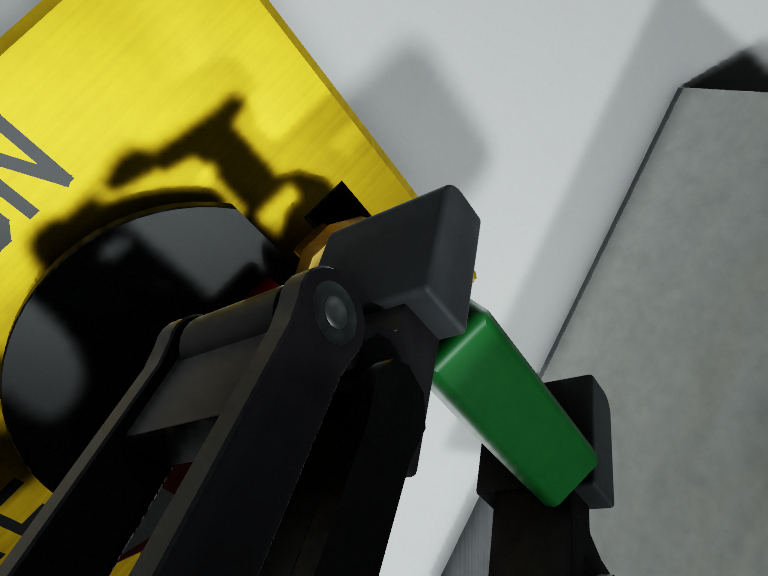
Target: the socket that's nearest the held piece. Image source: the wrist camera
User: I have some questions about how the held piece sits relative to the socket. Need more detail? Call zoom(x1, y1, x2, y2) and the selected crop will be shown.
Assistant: zoom(230, 160, 420, 350)
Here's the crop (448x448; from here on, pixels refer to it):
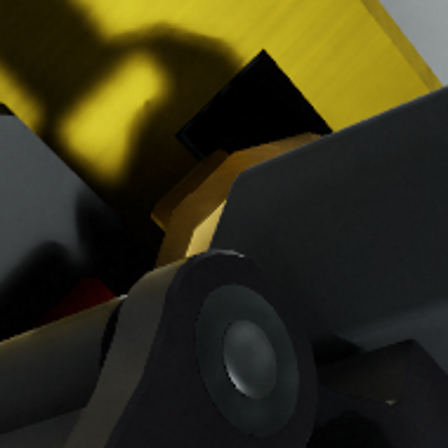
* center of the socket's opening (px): (257, 134)

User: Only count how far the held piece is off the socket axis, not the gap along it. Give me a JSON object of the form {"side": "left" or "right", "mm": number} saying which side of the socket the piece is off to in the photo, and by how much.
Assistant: {"side": "left", "mm": 6.0}
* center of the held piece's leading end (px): (204, 204)

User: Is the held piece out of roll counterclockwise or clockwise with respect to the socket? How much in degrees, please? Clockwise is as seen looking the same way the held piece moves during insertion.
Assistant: clockwise, 1 deg
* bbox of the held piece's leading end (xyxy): [146, 146, 259, 261]
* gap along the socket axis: 1.0 mm

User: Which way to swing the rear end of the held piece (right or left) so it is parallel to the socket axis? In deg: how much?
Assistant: right, 1 deg

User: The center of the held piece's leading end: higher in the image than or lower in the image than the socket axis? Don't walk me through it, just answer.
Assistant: lower

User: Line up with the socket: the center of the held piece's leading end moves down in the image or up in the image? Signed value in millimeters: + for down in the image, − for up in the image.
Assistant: -5.9
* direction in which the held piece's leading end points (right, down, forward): [-0.42, -0.33, 0.84]
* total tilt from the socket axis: 1 deg
